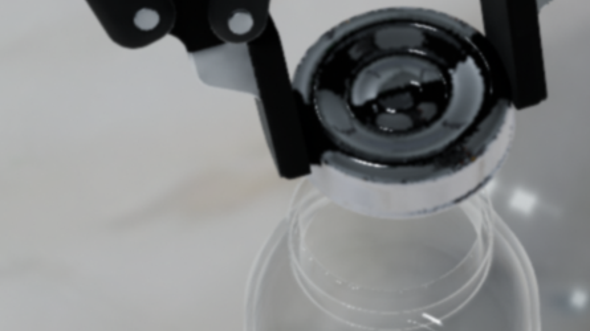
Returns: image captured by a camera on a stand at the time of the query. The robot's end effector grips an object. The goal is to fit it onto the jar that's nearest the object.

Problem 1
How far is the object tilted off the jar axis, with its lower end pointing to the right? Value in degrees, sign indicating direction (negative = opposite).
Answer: 3.1

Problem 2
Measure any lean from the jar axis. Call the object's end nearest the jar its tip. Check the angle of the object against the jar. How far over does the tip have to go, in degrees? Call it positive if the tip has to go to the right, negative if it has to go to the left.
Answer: -3.1°

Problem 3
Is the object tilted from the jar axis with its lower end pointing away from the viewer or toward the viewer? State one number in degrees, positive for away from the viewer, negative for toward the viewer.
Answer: 3.5

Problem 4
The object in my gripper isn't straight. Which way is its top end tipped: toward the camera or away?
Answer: Toward the camera.

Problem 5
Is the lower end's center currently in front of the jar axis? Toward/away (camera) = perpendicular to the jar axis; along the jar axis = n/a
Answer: No
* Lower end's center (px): [402, 125]
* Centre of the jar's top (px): [390, 210]
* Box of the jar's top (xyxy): [290, 131, 492, 297]
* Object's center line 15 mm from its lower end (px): [398, 86]
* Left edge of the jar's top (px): [287, 211]
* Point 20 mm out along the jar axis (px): [389, 158]
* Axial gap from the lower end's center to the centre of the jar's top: 10.9 mm
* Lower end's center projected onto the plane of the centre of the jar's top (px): [402, 153]
